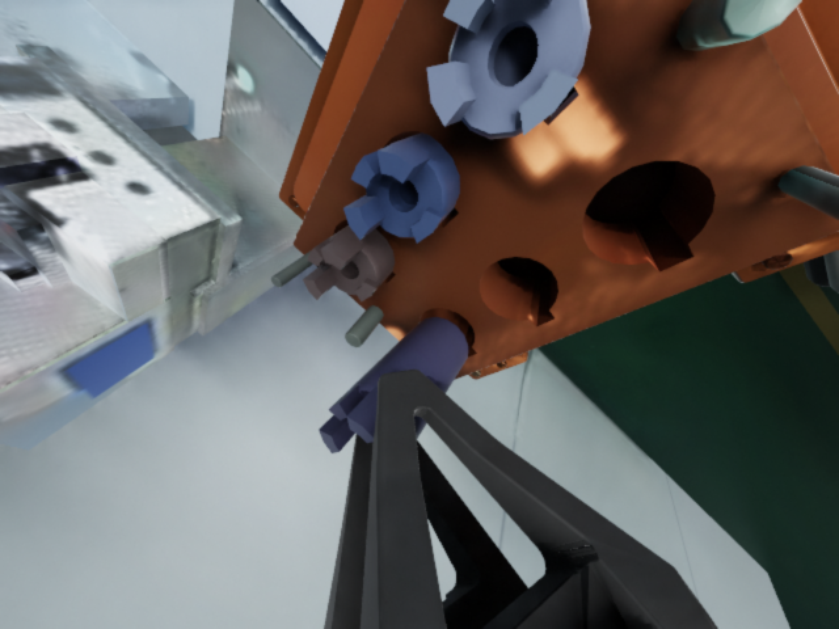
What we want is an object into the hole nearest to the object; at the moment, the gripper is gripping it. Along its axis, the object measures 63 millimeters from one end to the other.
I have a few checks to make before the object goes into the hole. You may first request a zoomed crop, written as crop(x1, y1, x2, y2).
crop(260, 240, 530, 510)
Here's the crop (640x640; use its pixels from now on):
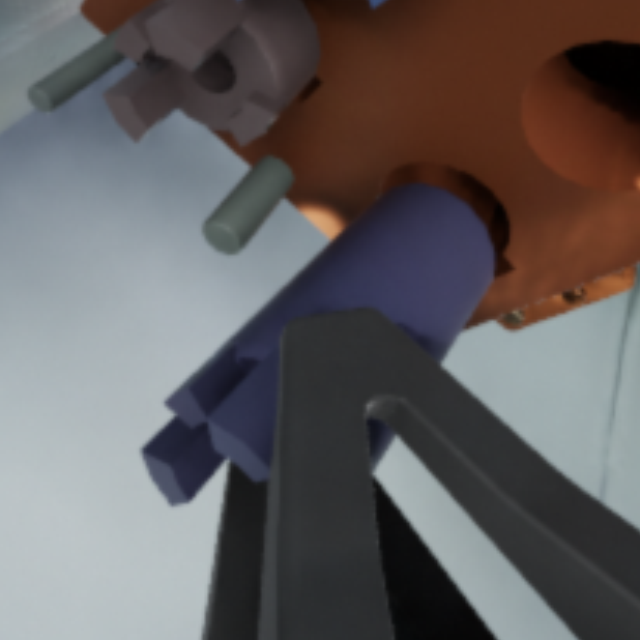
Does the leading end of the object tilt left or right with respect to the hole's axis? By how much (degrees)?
9° right
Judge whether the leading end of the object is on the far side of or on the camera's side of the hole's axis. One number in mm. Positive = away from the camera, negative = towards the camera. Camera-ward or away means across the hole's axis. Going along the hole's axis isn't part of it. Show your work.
Leading end at (428, 243), hole at (448, 224)
Gap along the axis ≈ 7.6 mm
Pushed straight in, it lands at (440, 219)
Its miss has a component of 1.7 px towards the camera
Scale that way ≈ 3.32 px/mm
Offset = 1.7 / 3.32 = 0.5 mm
Final answer: -0.5
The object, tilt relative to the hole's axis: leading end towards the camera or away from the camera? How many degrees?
7° away
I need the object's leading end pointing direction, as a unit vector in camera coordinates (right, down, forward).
[0.48, -0.44, 0.76]
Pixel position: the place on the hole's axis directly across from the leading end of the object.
(437, 249)
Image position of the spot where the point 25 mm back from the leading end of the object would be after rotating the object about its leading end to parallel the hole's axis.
(382, 340)
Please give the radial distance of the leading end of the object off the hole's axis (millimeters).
2.1
